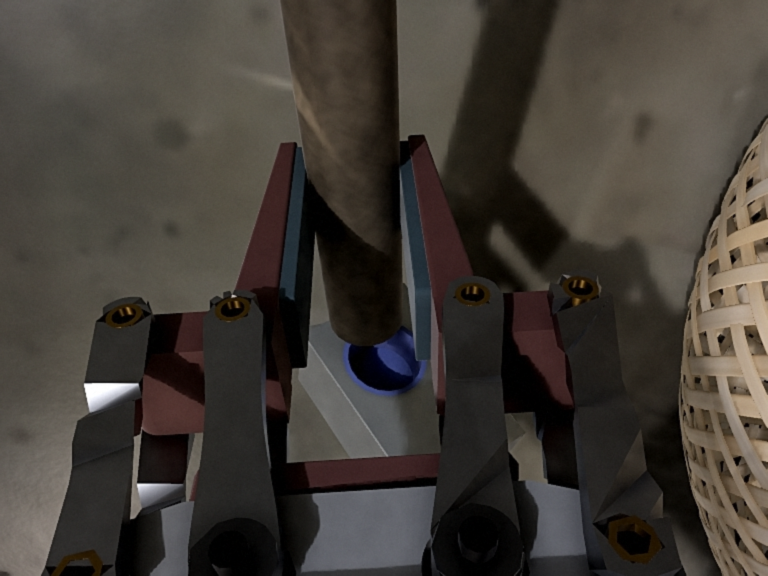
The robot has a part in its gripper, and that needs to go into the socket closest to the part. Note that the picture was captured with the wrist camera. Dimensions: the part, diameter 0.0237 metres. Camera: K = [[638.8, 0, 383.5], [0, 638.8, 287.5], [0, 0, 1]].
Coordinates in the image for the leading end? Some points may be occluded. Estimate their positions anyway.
[366, 318]

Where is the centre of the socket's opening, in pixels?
[385, 357]

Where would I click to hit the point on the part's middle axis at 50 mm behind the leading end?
[356, 208]

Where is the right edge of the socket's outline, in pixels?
[421, 366]

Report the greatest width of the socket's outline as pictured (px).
74 px

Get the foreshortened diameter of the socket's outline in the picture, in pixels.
64 px

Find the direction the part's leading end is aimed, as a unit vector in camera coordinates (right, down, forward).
[0.03, 0.62, 0.79]

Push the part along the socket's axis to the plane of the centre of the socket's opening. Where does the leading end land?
[360, 345]

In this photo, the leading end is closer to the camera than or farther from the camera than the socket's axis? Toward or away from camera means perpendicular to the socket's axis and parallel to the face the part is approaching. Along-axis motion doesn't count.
Farther

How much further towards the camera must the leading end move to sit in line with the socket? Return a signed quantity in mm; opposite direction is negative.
+1.7

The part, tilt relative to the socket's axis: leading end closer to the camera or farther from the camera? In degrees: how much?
Closer, 1°

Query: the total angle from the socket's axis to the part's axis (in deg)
11°
